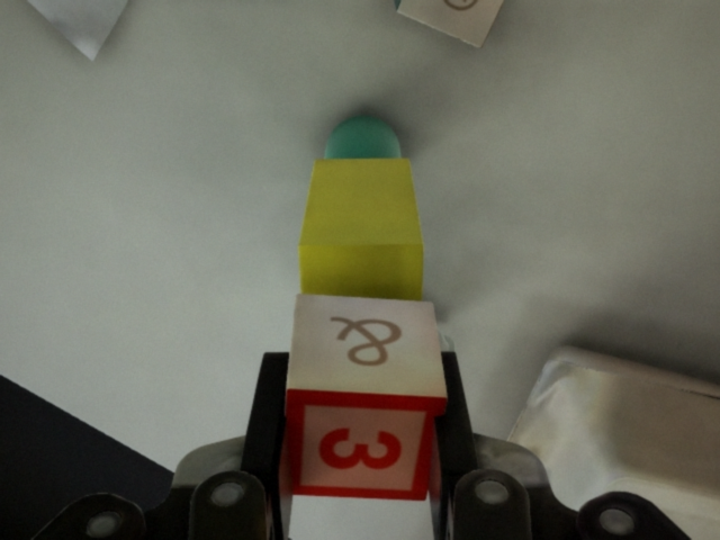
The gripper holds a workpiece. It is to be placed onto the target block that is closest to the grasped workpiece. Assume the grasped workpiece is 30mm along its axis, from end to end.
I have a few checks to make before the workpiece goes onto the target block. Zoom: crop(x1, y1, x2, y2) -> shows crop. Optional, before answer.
crop(170, 200, 510, 540)
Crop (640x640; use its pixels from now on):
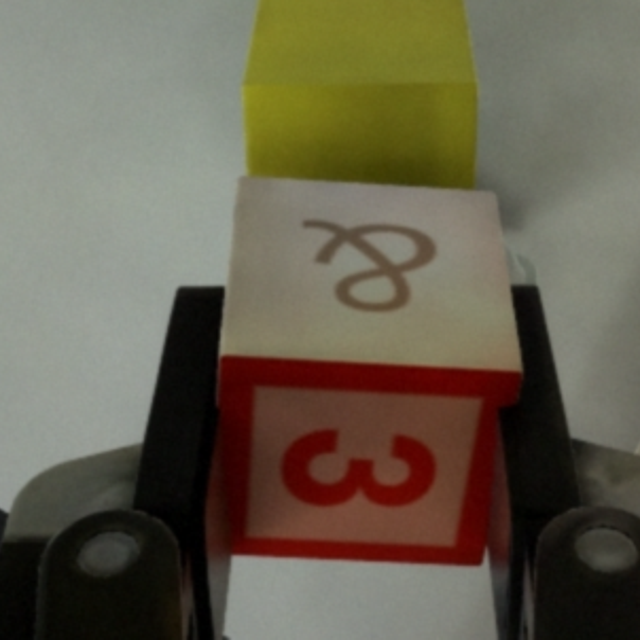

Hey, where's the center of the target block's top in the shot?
x=361, y=187

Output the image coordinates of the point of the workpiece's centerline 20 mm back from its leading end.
x=358, y=399

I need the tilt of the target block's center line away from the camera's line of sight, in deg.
30

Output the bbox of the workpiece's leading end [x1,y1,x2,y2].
[228, 172, 496, 375]

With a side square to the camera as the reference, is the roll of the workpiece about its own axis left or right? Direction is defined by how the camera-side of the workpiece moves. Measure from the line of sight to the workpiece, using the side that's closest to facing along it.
right

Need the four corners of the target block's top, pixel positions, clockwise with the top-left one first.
x=239, y=84, x=479, y=81, x=474, y=283, x=251, y=285

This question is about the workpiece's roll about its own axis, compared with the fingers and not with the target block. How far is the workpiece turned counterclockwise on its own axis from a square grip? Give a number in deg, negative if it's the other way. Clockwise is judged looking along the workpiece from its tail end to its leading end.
-5

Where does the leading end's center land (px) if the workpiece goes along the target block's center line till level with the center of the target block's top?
x=357, y=240

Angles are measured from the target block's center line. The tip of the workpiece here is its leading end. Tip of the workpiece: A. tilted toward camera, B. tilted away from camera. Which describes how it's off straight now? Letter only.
A

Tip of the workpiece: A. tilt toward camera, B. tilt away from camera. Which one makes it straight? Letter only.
B

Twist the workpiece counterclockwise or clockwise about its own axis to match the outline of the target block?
counterclockwise

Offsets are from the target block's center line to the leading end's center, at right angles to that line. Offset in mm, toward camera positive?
-8 mm

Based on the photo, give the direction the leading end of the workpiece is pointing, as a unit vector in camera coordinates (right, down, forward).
[-0.01, -0.57, 0.82]

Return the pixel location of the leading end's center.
x=356, y=279
